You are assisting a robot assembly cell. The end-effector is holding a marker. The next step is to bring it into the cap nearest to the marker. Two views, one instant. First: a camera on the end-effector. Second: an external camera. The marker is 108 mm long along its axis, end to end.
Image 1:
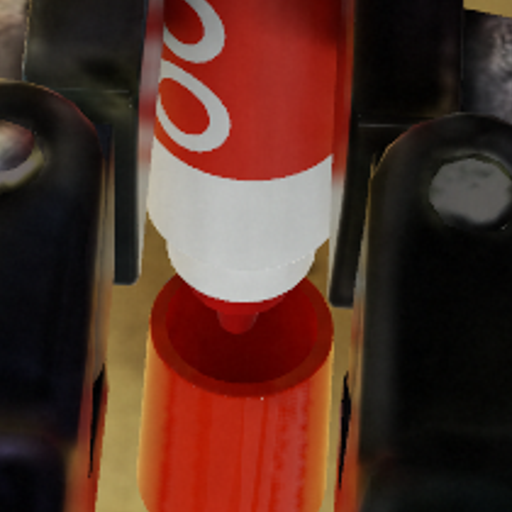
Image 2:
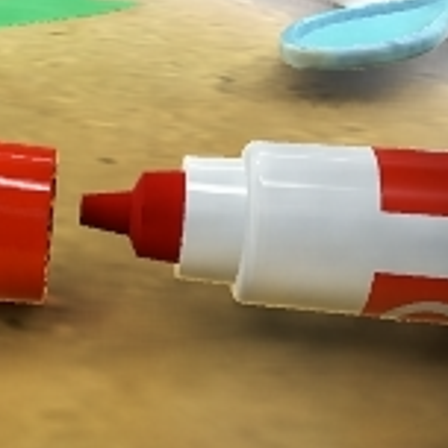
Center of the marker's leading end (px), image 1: x=237, y=318
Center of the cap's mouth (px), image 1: x=241, y=322
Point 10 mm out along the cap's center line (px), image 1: x=246, y=248
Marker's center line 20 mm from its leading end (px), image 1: x=245, y=163
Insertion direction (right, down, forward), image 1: [-0.02, 0.76, 0.65]
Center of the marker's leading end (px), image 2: x=80, y=209
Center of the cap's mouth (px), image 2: x=50, y=226
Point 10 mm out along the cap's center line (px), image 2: x=149, y=235
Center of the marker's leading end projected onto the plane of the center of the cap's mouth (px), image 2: x=52, y=207
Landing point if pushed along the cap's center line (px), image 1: x=235, y=339

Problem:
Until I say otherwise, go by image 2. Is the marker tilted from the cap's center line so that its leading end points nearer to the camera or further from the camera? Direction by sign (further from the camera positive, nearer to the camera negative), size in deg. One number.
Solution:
0
